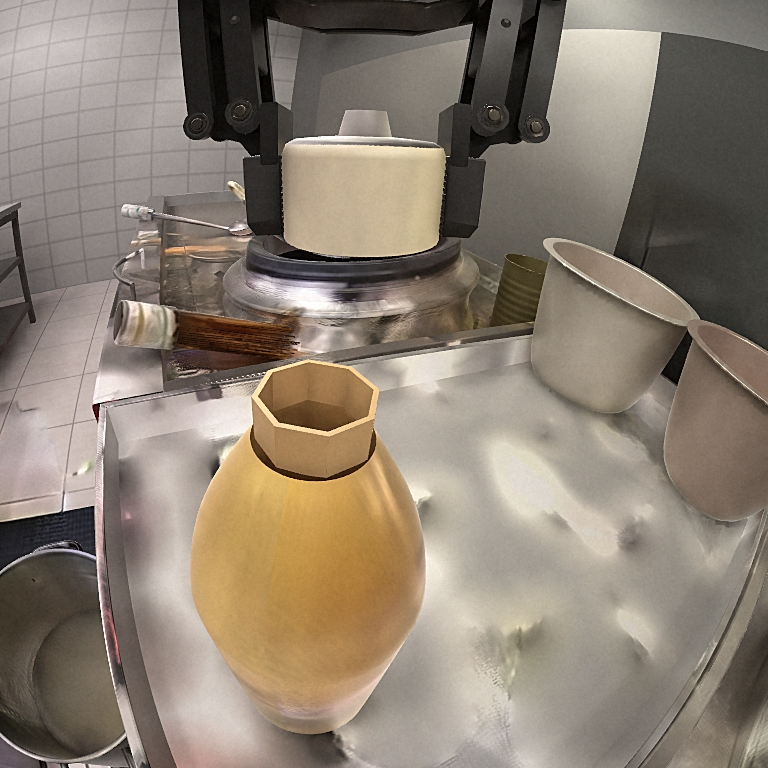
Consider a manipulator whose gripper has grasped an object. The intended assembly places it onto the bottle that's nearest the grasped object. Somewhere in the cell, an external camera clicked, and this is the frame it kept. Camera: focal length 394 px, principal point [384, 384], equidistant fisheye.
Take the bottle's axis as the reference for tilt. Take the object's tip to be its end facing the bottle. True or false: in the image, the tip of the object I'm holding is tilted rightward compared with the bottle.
True
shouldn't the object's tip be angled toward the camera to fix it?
yes
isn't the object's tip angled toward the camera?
no
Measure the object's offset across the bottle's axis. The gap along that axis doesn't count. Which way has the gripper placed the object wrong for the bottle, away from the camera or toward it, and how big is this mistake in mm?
Away from the camera, 17.3 mm.
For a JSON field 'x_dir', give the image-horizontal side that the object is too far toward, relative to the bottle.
right
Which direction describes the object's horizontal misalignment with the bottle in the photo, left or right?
Right
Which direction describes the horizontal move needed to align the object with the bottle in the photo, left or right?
Left
